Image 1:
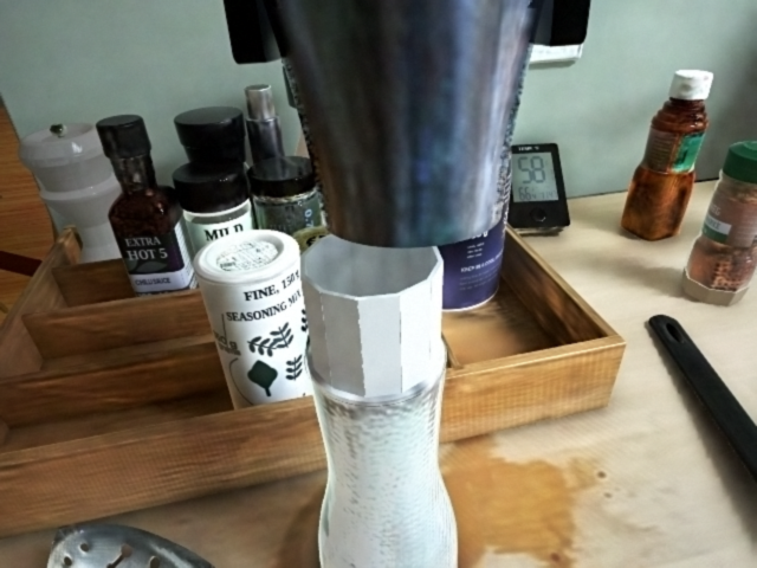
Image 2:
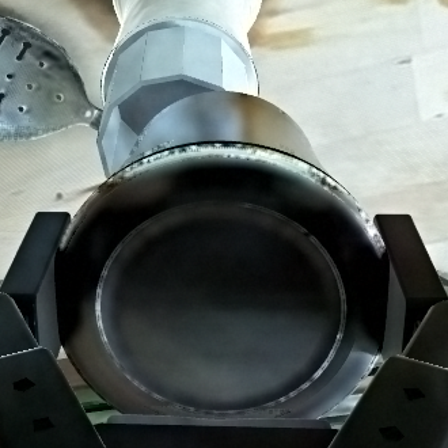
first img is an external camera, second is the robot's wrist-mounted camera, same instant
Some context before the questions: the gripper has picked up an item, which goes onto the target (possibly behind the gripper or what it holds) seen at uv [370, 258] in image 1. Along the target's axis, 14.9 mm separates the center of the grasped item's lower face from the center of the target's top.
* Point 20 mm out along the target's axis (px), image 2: (173, 186)
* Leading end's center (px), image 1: (410, 213)
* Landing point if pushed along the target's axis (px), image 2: (220, 153)
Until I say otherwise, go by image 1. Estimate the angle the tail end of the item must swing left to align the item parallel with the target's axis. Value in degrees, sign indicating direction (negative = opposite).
-1
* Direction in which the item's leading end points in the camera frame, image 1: [0.06, 0.89, 0.46]
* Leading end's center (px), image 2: (221, 182)
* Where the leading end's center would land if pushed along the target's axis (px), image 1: (411, 261)
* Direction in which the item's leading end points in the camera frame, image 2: [0.08, -0.42, 0.90]
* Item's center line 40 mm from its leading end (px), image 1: (405, 50)
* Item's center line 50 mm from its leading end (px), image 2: (220, 281)
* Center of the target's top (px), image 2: (175, 148)
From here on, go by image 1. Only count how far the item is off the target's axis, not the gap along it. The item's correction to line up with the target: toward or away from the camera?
Away
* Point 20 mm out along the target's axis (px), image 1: (366, 194)
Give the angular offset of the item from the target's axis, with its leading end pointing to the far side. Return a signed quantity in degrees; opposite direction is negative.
-6
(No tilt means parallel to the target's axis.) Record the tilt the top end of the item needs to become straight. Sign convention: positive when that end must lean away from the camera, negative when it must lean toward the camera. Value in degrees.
-6°
